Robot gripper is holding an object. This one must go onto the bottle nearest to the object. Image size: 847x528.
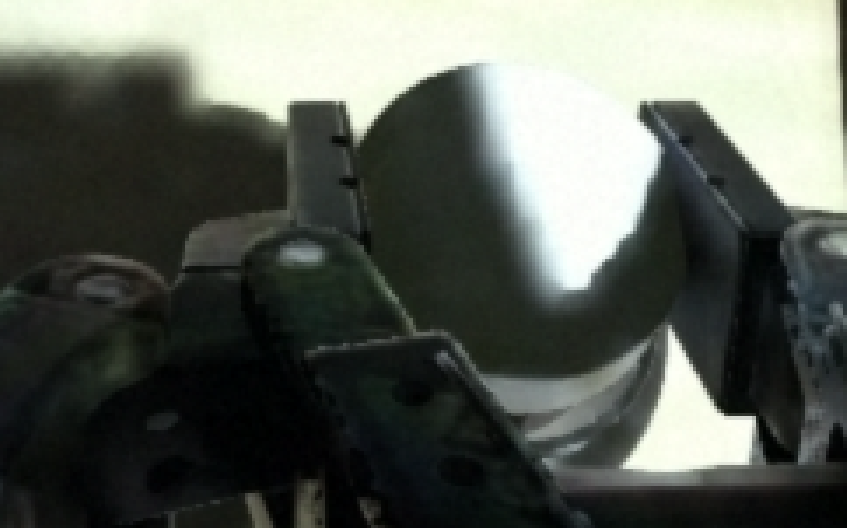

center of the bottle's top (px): x=525, y=310
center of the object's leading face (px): x=502, y=247
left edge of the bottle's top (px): x=387, y=309
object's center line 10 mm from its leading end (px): x=515, y=214
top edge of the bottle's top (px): x=519, y=172
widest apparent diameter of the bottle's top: 286 px
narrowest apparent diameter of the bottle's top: 268 px
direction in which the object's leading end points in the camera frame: [-0.02, 0.52, 0.86]
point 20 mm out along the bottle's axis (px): x=570, y=296
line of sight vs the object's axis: 24°
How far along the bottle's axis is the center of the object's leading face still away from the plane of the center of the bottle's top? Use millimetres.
Can't tell exactly when looking along the axis: probably 0 to 12 mm. A side view would settle it.
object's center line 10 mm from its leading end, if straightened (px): x=522, y=237
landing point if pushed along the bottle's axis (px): x=486, y=255
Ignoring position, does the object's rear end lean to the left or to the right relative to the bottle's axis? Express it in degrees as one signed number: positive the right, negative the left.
-3
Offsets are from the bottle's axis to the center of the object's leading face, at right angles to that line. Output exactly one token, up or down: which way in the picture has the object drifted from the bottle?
up
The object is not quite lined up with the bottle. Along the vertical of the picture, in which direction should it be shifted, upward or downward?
Downward
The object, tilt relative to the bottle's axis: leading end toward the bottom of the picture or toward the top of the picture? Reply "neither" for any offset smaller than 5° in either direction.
down
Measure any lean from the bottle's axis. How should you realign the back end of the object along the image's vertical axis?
Tilt it down
